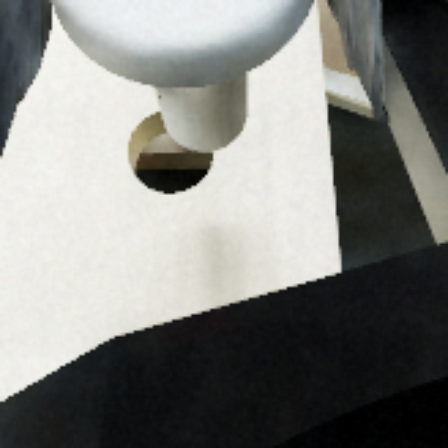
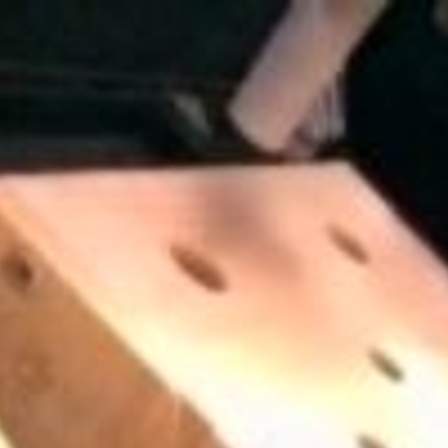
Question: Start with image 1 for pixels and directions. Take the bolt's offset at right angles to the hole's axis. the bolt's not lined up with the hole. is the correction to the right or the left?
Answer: to the left
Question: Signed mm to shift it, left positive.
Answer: 7 mm
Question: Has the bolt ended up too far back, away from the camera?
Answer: No
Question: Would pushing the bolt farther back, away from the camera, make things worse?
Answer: No
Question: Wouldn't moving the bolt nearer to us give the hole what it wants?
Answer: No
